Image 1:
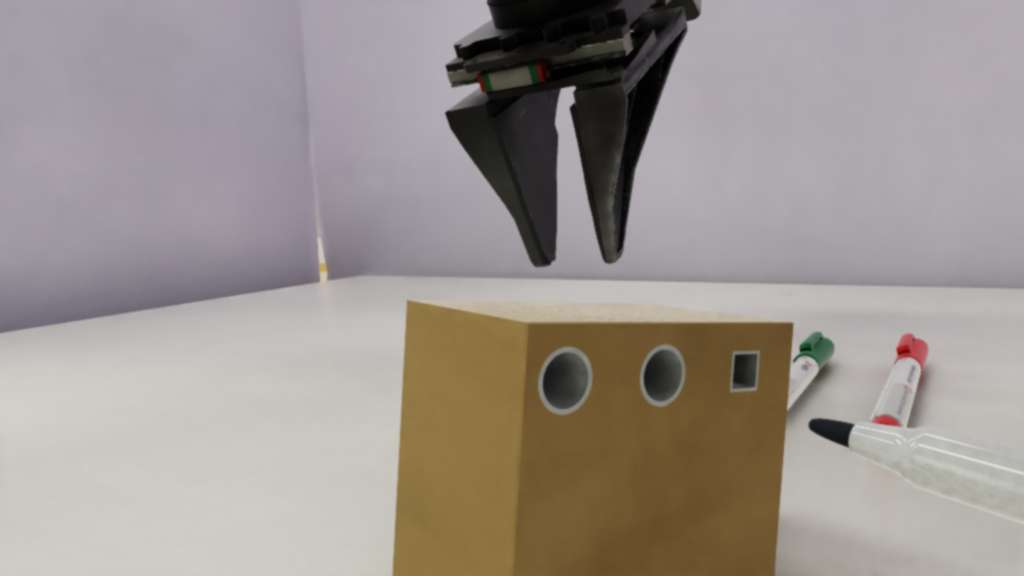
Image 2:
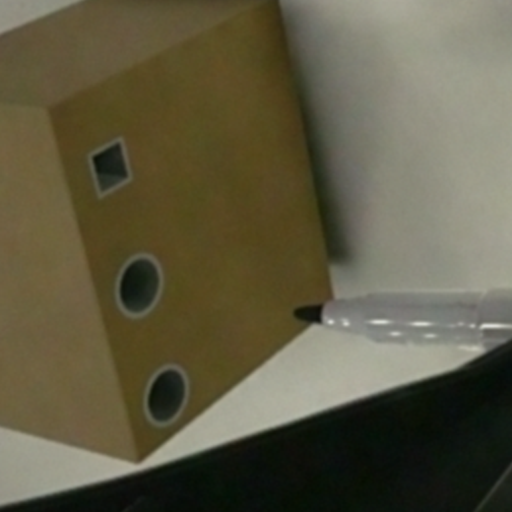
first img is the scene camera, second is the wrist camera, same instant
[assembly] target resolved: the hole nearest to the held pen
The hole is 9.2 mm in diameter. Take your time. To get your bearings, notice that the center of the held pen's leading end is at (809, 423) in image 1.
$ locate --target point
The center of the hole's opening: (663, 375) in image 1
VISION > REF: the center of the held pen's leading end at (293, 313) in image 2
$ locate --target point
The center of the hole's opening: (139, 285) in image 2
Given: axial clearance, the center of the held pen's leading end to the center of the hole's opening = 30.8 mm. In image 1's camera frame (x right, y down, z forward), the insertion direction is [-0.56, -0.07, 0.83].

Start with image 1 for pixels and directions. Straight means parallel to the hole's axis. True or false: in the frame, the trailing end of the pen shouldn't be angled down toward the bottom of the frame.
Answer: True

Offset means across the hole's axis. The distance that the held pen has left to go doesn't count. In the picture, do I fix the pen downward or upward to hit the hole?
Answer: Fix it upward in the picture.

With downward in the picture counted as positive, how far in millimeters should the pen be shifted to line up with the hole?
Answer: -2.1 mm

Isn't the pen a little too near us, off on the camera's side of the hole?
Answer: Yes

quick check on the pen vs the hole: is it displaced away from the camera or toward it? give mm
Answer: toward the camera, 0.6 mm

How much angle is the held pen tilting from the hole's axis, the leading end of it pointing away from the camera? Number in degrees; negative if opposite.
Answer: -7
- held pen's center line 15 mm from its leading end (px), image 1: (915, 454)
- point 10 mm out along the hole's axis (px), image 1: (706, 385)
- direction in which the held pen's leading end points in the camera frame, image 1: [-0.64, -0.14, 0.76]
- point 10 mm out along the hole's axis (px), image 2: (184, 294)
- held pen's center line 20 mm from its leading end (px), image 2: (400, 317)
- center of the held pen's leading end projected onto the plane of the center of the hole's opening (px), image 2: (148, 285)
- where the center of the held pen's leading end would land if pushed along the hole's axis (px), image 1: (658, 386)
